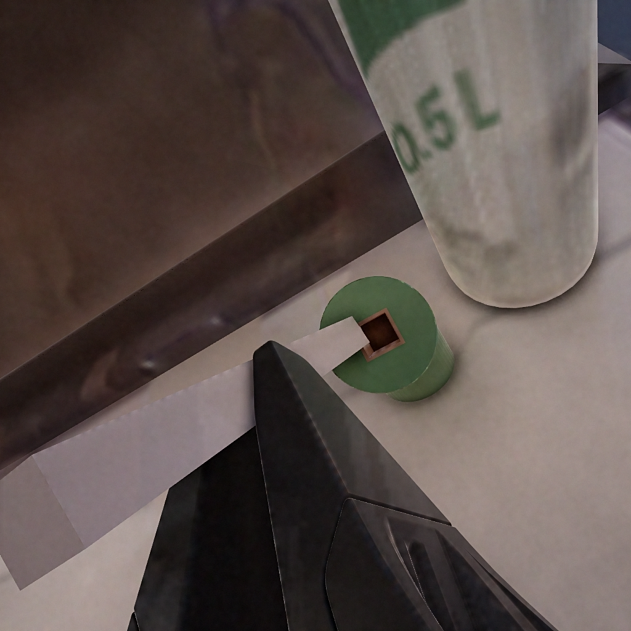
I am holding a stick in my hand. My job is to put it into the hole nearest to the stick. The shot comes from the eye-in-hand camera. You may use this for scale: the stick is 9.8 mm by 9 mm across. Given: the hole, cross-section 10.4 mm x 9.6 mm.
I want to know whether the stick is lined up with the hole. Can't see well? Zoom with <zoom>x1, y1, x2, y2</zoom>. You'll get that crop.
<zoom>280, 250, 430, 400</zoom>
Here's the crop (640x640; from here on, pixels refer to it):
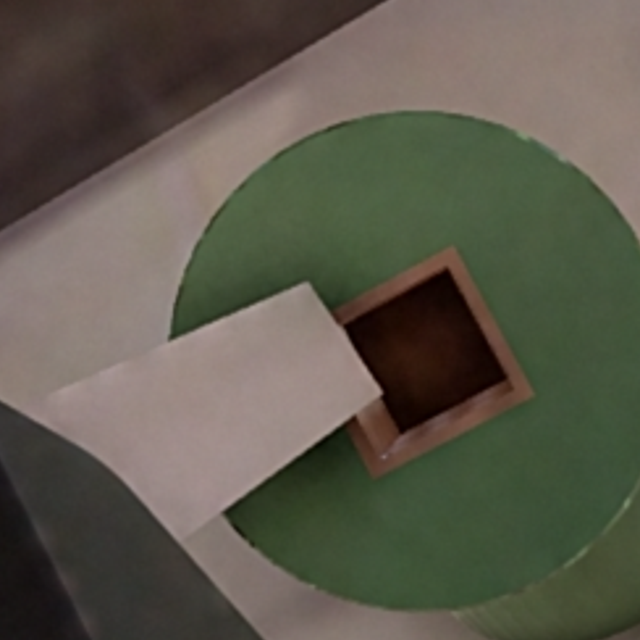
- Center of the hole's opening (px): [413, 362]
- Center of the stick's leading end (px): [288, 376]
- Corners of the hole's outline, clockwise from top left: [313, 336], [446, 264], [514, 389], [379, 460]
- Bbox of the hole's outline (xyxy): [313, 264, 514, 460]
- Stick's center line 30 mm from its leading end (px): [138, 463]
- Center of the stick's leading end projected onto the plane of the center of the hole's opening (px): [293, 373]
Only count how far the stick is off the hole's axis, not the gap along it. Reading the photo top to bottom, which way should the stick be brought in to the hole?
Toward the top
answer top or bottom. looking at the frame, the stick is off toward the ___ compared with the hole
bottom
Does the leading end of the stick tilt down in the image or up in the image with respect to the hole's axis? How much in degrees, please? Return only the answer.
Up, 5 deg
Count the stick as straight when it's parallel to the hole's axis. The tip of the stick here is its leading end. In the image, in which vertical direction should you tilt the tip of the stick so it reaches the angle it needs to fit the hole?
Down
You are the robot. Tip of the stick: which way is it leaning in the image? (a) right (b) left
a
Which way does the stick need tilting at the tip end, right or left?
Left
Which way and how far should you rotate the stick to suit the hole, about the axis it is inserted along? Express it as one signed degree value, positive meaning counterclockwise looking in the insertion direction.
-6°
